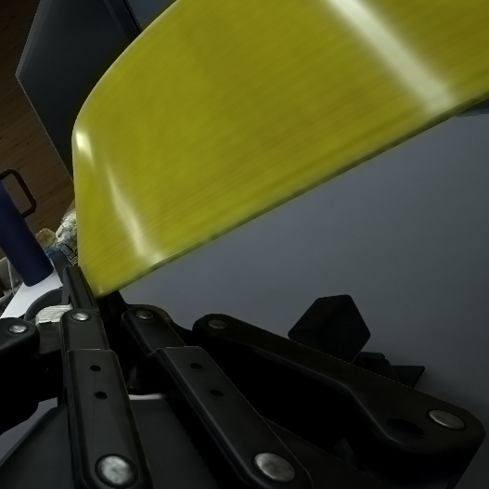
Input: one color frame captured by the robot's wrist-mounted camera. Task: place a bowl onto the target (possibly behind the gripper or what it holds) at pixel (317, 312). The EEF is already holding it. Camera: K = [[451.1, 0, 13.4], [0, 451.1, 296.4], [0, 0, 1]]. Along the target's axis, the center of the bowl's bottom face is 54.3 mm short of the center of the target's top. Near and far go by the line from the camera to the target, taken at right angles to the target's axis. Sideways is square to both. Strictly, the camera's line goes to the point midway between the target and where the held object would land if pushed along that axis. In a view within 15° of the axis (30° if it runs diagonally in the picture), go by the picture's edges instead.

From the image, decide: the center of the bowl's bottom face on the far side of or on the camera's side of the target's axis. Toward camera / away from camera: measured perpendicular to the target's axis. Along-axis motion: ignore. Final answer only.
Camera's side
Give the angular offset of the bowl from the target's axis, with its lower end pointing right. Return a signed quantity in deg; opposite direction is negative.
2
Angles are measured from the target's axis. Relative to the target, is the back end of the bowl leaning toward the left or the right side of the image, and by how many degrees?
Toward the left side, 2 degrees
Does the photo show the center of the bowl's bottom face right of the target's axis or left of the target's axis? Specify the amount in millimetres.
Right, 12.2 mm
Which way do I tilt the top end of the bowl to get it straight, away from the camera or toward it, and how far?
Toward the camera, 15 degrees
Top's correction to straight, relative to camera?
15° toward the camera.
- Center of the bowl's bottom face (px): (296, 197)
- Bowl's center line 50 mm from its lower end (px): (228, 83)
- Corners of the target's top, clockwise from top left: (315, 296), (350, 292), (319, 331), (284, 333)
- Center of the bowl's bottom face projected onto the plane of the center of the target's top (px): (360, 318)
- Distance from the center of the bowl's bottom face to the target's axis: 20.7 mm
